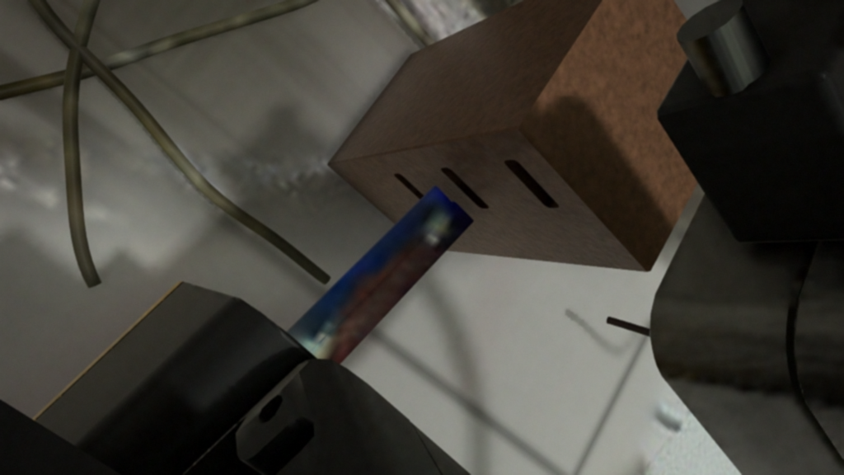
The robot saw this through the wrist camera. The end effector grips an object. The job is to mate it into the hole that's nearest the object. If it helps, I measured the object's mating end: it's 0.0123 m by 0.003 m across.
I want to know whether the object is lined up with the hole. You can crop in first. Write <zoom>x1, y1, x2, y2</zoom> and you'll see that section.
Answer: <zoom>280, 140, 560, 420</zoom>
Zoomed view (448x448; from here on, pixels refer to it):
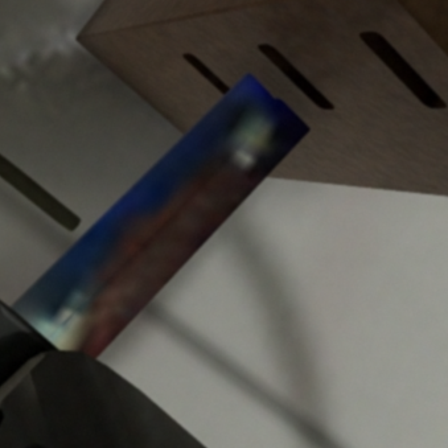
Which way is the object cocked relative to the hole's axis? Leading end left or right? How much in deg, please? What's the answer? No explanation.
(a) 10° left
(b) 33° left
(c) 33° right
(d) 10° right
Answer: d
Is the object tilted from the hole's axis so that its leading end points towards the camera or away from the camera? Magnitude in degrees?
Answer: towards, 11°
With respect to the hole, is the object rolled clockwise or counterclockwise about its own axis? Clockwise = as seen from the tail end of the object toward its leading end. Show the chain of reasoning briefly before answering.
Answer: Across its leading end, its midline runs from (252, 68) to (309, 129)
Matched to the hole, that would run from (253, 69) to (306, 128)
So it's rolled about 8° counterclockwise
So: counterclockwise
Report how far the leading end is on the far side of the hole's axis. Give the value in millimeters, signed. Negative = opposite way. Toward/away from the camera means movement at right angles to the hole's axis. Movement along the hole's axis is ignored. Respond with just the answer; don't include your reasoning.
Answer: 2.0
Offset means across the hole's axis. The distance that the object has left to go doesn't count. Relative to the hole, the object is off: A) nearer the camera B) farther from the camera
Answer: B
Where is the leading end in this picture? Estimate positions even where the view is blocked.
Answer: (280, 99)
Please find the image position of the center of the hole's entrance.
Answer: (296, 77)
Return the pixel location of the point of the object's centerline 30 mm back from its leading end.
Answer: (116, 269)
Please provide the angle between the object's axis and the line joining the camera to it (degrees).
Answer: 81°
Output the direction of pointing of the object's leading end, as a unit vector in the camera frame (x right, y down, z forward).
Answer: [0.69, -0.72, 0.08]
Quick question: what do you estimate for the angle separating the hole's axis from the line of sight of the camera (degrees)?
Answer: 68°
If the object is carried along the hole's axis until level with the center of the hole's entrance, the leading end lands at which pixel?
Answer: (292, 82)
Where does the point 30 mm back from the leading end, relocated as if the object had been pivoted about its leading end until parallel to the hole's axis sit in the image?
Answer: (149, 295)
